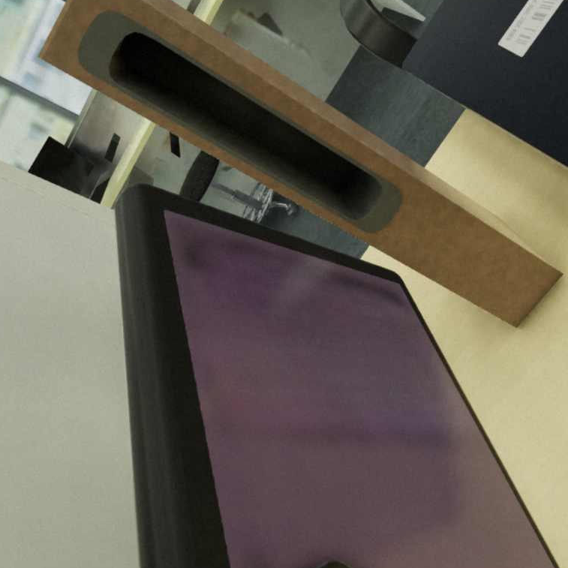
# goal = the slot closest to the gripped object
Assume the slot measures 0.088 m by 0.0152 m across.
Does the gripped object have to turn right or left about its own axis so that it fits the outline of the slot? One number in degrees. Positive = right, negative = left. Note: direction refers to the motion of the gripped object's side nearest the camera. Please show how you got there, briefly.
Across its leading end, its midline runs from [267, 251] to [285, 229]
Matched to the slot, that would run from [267, 251] to [286, 229]
So it's rolled about 2° left
Final answer: +2
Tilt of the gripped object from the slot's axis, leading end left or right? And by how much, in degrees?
left, 2°
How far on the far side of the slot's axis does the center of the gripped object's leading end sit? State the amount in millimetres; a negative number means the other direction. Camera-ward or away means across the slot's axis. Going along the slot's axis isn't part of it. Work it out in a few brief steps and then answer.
Leading end at [276, 240], slot at [258, 135]
Gap along the axis ≈ 35.9 mm
Pushed straight in, it lands at [260, 187]
Its miss has a component of 50.2 px farther from the camera
Scale that way ≈ 3.2 px/mm
Offset = 50.2 / 3.2 = 15.7 mm
Final answer: +15.7
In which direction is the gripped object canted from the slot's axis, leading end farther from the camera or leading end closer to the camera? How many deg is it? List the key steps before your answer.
If it were straight, the gripped object would be seen about 28° from end-on
It's seen about 46° from end-on
Its back end leans 46 - 28 = 18° farther from the camera, so its leading end points closer to the camera
Final answer: closer, 18°
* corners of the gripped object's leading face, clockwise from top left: [131, 174], [396, 269], [378, 287], [113, 202]
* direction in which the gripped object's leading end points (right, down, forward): [-0.29, -0.65, 0.70]
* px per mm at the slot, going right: 3.5
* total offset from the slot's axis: 16.2 mm
